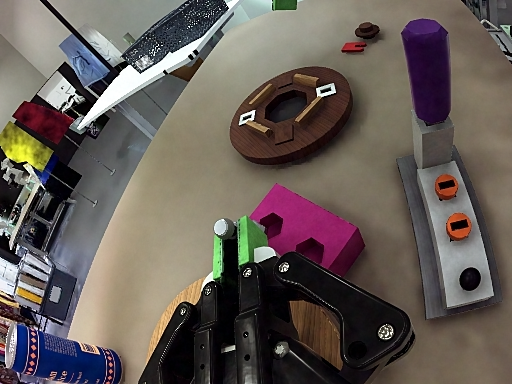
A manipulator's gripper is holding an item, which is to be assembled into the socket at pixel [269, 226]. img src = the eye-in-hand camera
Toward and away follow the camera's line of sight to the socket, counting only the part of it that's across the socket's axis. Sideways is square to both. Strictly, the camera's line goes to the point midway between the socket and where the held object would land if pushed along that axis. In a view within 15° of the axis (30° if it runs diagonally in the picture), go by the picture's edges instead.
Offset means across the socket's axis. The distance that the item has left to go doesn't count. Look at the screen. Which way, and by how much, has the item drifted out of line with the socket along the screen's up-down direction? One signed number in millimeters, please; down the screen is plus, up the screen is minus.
+12.7 mm
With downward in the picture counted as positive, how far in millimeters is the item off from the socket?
+12.7 mm
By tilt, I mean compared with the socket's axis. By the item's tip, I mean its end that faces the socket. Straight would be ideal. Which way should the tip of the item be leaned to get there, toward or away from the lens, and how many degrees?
Toward the lens, 12°
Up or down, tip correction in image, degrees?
Down 10°
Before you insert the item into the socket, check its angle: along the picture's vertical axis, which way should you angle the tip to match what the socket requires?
Down
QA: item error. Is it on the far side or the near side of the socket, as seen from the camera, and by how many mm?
Near side, 8.5 mm
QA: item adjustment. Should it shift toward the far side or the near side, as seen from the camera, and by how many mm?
Far side, 8.5 mm
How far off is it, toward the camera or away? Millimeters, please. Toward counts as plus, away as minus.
+8.5 mm
